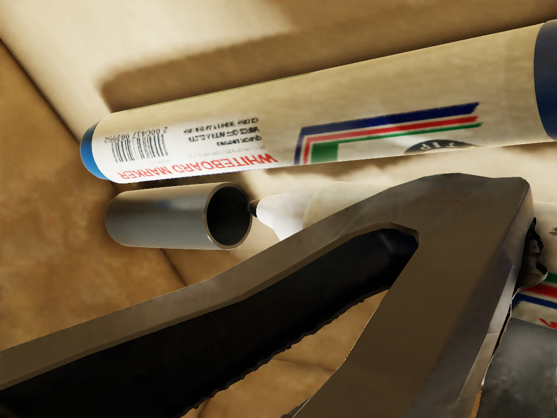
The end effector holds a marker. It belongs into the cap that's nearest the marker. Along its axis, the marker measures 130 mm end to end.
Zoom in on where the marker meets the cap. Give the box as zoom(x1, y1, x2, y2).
zoom(130, 110, 350, 330)
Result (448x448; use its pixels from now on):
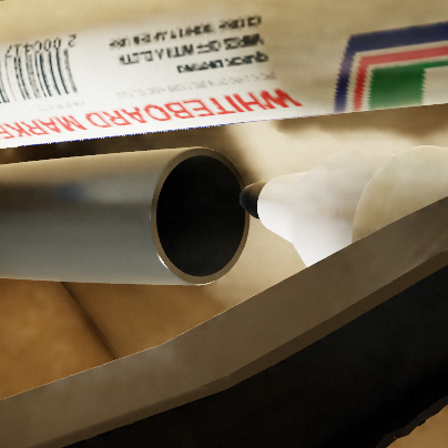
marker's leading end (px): (246, 196)
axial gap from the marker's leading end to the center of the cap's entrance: 7 mm
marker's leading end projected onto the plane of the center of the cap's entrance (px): (203, 198)
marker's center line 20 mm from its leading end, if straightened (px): (397, 190)

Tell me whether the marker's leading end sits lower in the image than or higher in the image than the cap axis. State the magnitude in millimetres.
higher, 2 mm

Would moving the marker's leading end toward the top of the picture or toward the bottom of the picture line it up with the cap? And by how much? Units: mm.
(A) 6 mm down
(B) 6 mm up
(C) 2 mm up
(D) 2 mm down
D

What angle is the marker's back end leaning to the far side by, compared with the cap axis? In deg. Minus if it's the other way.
-13

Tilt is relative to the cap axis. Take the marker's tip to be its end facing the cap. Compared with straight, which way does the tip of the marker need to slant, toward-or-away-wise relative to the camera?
Toward the camera

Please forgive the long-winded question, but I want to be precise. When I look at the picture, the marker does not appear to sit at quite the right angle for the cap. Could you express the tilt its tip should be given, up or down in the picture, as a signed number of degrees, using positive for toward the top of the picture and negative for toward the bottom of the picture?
-7°

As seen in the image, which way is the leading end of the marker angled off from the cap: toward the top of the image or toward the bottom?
top
